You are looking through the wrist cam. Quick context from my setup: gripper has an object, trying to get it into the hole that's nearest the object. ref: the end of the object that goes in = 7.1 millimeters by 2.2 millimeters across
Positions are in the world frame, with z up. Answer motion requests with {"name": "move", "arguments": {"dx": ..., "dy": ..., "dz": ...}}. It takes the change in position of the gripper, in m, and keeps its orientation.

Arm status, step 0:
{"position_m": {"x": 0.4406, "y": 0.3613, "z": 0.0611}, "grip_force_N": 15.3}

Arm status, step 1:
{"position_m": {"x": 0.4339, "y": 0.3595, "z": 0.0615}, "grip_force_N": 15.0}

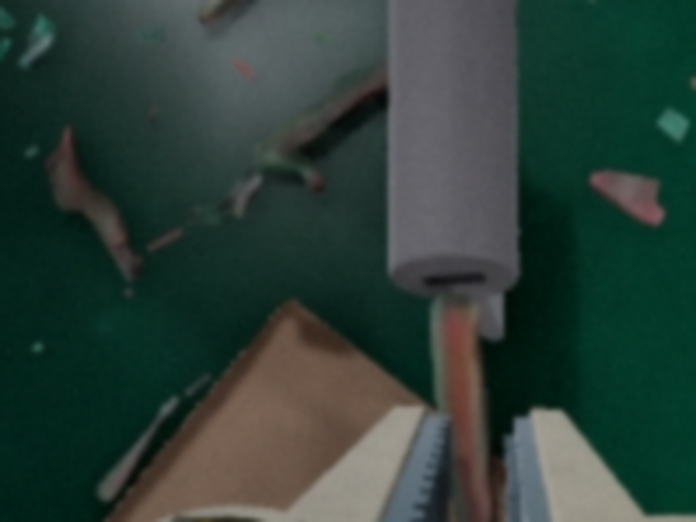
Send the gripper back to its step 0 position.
{"name": "move", "arguments": {"dx": 0.0067, "dy": 0.0018, "dz": -0.0004}}

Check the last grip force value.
15.0 N
